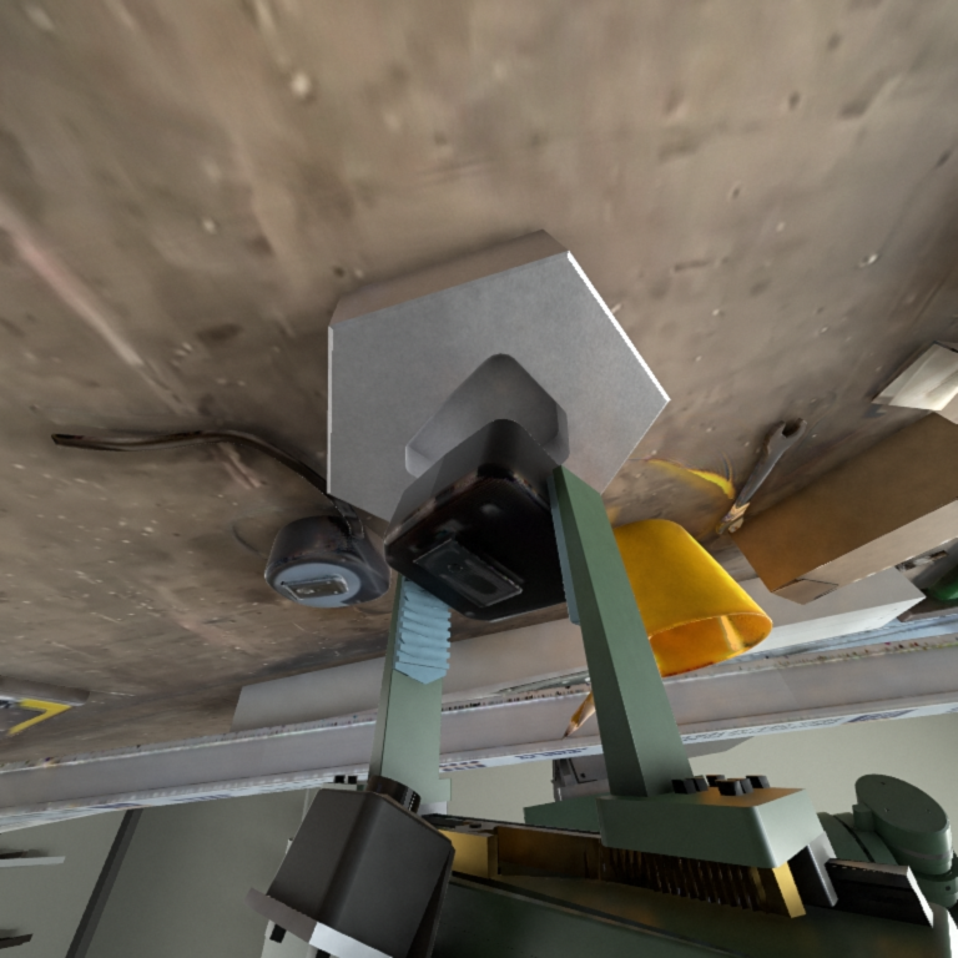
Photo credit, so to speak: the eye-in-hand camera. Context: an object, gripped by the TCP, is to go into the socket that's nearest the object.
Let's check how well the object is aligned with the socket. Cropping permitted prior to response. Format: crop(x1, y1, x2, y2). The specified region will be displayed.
crop(340, 220, 700, 580)
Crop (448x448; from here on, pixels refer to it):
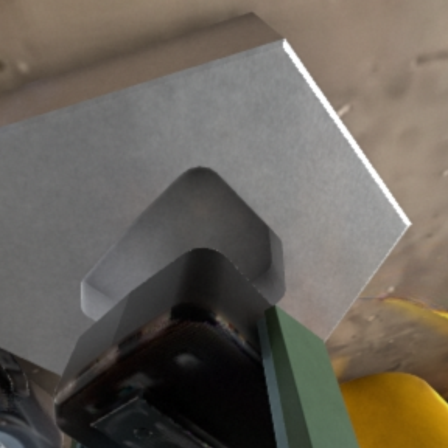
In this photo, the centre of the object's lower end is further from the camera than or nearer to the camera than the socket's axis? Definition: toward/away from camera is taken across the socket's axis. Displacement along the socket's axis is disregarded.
further
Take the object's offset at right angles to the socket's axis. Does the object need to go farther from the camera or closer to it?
Closer to the camera, by 4.0 mm.
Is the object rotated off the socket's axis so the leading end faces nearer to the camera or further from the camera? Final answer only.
further
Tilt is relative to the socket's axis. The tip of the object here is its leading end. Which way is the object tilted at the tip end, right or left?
Right
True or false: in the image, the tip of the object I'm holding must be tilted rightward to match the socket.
False
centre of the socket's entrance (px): (188, 285)
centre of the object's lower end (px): (193, 361)
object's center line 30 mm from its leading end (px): (180, 436)
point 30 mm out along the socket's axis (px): (202, 341)
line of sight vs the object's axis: 47.6°
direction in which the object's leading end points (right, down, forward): [0.16, -0.67, 0.73]
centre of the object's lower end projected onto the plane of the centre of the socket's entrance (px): (179, 295)
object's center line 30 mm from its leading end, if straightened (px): (209, 438)
